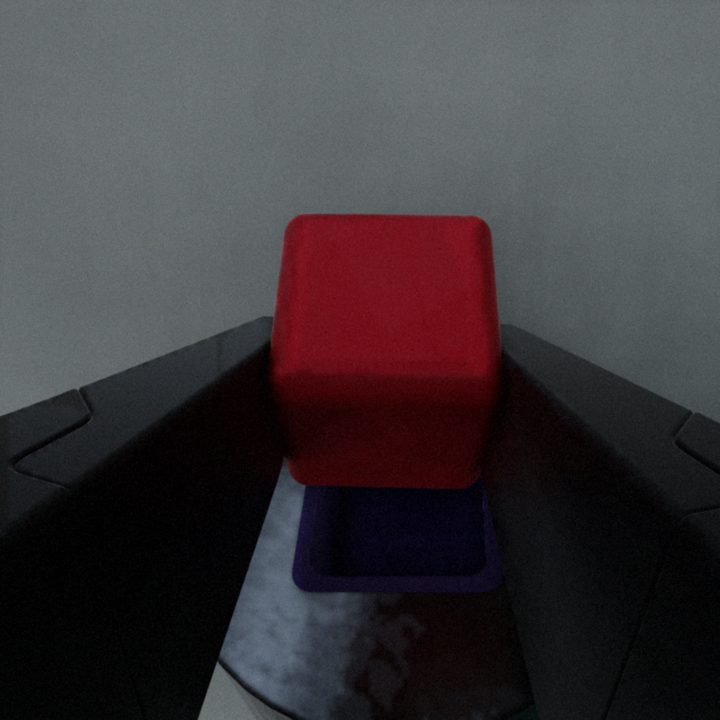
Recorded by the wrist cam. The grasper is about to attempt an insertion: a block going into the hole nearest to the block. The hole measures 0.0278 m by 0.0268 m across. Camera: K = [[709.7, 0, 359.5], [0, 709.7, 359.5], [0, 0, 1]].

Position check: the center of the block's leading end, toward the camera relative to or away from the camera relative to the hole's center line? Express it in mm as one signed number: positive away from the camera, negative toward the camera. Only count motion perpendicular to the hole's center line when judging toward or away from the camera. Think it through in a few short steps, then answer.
Leading end at (384, 406), hole at (399, 497)
Gap along the axis ≈ 21.6 mm
Pushed straight in, it lands at (400, 496)
Its miss has a component of 1.1 px away from the camera
Scale that way ≈ 5.13 px/mm
Offset = 1.1 / 5.13 = 0.2 mm
Answer: +0.2
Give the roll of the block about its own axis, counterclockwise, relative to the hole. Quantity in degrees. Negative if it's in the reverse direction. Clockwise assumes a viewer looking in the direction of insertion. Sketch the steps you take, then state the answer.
Across its leading end, its midline runs from (298, 405) to (471, 408)
Matched to the hole, that would run from (298, 403) to (471, 410)
So it's rolled about 1° counterclockwise
Answer: +1
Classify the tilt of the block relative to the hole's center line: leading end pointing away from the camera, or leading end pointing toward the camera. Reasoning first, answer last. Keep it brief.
If it were straight, the block would be seen about 43° from end-on
It's seen about 29° from end-on
Its back end leans 43 - 29 = 14° toward the camera, so its leading end points away from the camera
Answer: away
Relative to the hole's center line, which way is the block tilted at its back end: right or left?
right
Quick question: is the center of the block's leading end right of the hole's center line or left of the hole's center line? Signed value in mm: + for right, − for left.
+0.3
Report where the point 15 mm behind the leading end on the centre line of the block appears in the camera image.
(385, 348)
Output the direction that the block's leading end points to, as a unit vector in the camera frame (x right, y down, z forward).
[0.02, 0.54, 0.84]
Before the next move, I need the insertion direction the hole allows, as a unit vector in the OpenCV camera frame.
[0.14, 0.71, 0.68]
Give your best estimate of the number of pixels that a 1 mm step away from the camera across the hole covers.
5.1
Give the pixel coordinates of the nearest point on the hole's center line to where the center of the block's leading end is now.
(382, 408)
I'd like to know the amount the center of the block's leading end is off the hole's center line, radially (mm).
0.4
